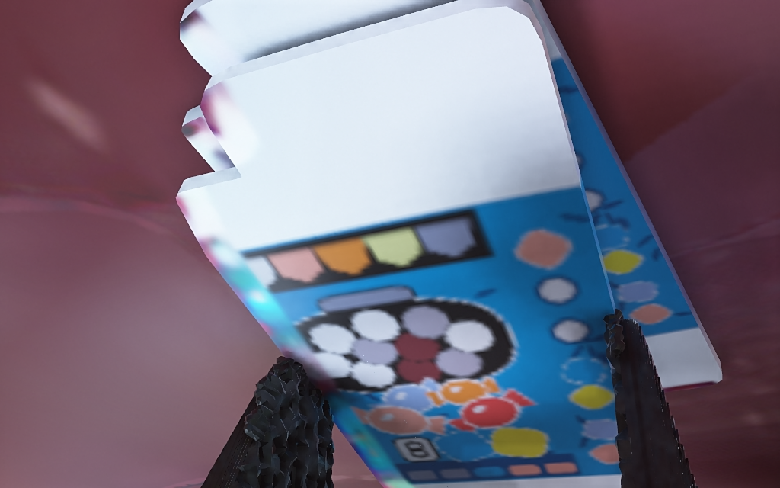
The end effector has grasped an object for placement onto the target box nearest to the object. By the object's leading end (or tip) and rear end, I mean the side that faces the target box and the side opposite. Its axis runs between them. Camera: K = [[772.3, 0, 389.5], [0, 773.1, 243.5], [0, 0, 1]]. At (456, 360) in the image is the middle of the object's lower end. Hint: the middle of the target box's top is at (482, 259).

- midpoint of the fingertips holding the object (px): (450, 350)
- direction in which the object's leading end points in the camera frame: [0.13, -0.72, 0.68]
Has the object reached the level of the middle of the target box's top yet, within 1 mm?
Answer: no
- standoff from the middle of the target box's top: 16.8 mm
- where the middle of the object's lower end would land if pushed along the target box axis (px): (459, 282)
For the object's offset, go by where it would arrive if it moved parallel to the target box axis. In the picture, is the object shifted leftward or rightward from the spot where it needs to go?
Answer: It's shifted leftward.
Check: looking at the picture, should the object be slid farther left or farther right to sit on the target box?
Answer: Farther right
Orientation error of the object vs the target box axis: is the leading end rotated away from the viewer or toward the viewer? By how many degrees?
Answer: away, 8°
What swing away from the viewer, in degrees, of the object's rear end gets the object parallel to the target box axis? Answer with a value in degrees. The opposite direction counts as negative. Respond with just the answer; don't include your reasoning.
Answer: 8
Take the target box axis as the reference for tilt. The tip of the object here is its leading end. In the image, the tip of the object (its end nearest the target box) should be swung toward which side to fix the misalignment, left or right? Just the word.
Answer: left
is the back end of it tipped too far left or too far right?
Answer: left
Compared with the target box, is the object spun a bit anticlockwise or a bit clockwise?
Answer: clockwise
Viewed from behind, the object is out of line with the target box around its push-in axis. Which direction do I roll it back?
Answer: Counterclockwise
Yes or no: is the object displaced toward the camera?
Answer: No
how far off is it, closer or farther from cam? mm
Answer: farther, 8.3 mm
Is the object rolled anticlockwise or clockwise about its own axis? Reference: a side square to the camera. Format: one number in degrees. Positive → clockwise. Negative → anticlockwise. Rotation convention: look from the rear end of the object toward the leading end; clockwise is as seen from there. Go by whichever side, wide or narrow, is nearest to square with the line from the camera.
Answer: -20
